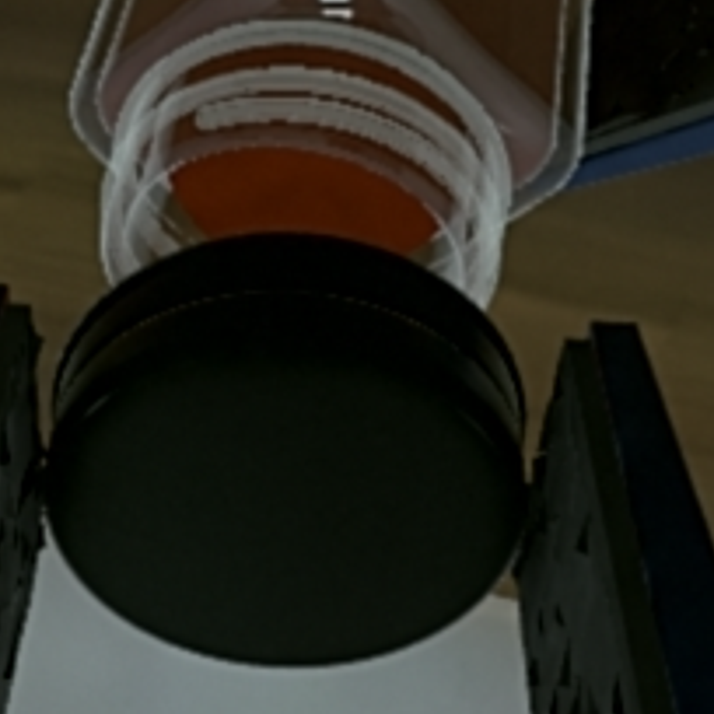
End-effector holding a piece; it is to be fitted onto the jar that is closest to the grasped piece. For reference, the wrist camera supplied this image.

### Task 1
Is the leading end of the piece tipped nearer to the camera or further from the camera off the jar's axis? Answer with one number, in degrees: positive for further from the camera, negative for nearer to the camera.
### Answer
+11
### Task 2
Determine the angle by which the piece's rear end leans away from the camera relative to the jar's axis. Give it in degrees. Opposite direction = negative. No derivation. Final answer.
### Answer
-11
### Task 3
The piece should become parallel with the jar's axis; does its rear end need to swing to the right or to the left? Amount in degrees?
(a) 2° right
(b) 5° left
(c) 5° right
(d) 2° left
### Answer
b
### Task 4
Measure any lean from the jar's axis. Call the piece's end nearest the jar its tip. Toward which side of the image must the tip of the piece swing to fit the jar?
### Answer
Right
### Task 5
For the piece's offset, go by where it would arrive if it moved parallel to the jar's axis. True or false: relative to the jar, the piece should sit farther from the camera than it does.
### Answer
False
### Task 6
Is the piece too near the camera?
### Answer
No
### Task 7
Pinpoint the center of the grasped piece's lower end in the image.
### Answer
[286, 420]
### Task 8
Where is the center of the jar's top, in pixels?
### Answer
[288, 280]
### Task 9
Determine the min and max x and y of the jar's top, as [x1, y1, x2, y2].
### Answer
[100, 131, 485, 402]
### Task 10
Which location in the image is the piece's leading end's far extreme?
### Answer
[257, 575]
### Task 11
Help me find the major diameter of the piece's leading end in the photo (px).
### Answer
473 px
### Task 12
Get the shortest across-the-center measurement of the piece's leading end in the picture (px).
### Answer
347 px
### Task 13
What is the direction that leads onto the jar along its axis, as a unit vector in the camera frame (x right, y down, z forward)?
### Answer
[0.19, -0.79, 0.58]
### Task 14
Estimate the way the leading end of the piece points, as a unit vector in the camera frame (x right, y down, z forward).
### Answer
[0.08, -0.68, 0.72]
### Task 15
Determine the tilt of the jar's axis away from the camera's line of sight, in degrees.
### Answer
48°
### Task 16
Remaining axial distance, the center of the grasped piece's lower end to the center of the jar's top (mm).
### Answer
14.3 mm
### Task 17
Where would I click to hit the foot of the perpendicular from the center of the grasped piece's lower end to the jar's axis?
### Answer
[263, 400]
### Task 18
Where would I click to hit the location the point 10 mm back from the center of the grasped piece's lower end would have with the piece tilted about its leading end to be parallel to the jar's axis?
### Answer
[268, 513]
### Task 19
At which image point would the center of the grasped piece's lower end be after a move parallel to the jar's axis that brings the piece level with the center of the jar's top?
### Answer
[309, 301]
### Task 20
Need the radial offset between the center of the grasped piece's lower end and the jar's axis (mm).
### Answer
3.2 mm
